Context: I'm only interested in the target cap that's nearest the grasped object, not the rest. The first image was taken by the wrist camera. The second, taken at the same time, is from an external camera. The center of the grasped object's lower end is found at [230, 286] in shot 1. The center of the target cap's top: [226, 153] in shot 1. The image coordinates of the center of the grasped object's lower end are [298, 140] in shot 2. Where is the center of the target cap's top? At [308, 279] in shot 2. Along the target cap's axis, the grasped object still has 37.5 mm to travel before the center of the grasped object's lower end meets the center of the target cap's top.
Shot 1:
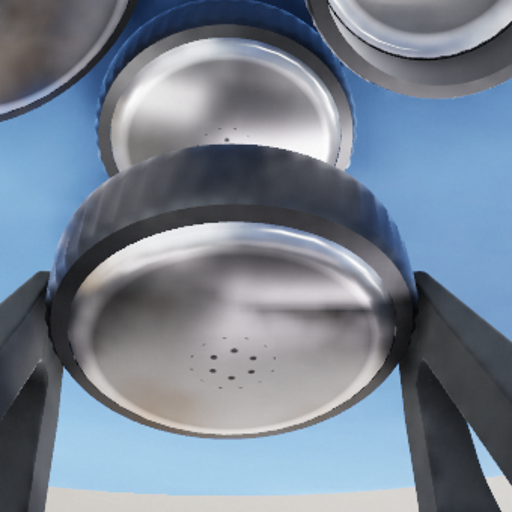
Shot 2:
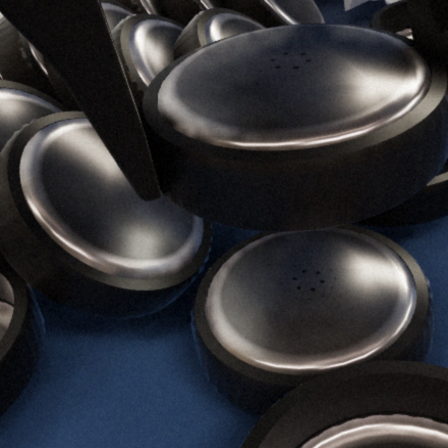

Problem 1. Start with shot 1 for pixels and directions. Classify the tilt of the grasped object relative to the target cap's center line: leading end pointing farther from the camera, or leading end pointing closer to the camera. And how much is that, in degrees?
Closer, 1 degree
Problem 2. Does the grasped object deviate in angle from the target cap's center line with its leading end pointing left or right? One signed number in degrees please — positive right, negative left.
0
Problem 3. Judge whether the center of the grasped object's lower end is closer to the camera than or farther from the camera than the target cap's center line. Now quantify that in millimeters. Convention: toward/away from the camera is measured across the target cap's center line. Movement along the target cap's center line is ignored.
Farther, 2 mm
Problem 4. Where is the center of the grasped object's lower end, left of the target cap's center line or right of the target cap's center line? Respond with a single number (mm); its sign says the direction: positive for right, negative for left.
0
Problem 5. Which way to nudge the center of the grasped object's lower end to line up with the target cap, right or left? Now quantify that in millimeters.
0 mm
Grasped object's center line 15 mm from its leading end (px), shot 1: [232, 357]
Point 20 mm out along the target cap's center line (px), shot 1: [227, 212]
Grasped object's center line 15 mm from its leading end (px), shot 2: [291, 67]
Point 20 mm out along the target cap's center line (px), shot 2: [300, 209]
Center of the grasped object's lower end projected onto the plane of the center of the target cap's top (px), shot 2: [312, 284]
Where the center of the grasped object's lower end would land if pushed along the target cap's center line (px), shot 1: [227, 160]
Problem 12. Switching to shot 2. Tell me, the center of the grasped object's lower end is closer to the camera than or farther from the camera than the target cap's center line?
Closer
